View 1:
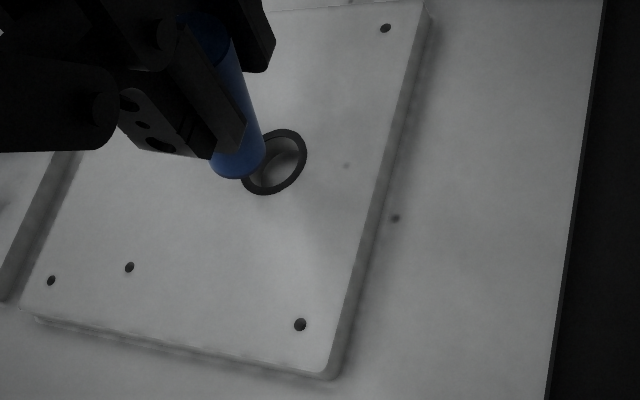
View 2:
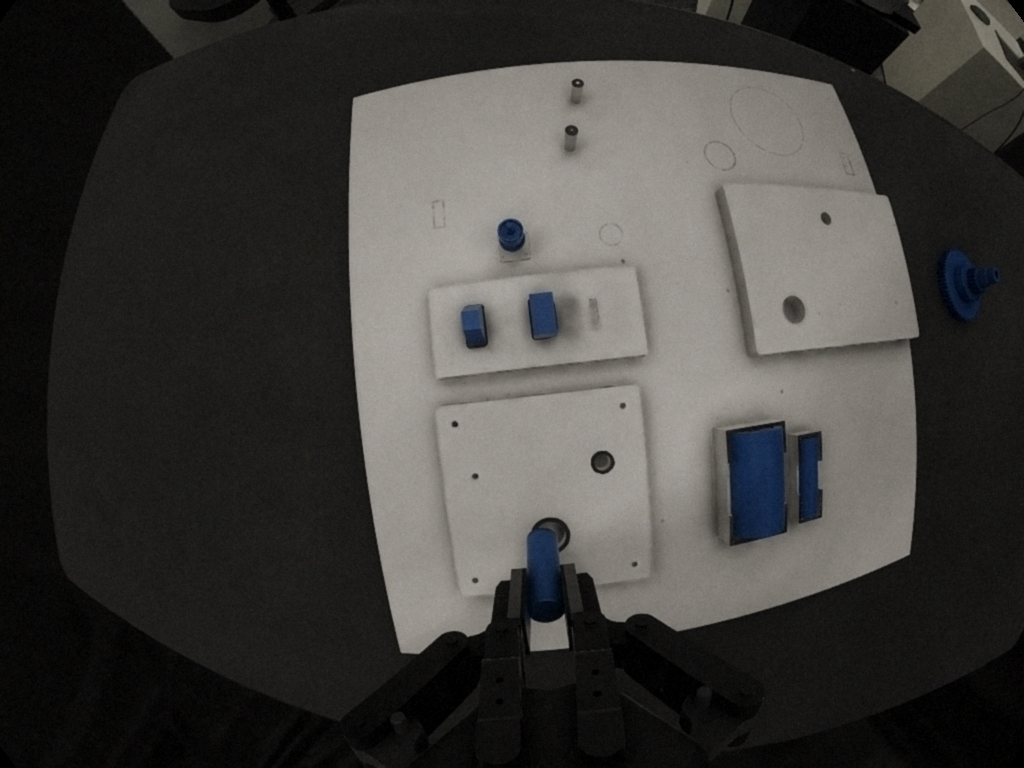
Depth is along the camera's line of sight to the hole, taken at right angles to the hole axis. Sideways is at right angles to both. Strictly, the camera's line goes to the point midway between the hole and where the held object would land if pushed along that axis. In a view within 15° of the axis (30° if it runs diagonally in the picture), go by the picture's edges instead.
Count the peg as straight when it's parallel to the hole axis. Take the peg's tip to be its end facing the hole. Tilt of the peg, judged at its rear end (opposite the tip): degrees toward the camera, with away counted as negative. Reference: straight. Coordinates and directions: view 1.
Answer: 17.4°

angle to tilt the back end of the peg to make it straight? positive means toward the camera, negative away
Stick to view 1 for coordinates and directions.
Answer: -17.4°

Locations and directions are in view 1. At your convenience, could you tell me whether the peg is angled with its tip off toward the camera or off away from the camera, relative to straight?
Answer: Away

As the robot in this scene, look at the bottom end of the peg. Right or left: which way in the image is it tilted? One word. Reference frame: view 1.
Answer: left

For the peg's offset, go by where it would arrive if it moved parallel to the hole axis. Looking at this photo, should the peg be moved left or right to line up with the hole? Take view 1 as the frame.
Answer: It should be moved right.
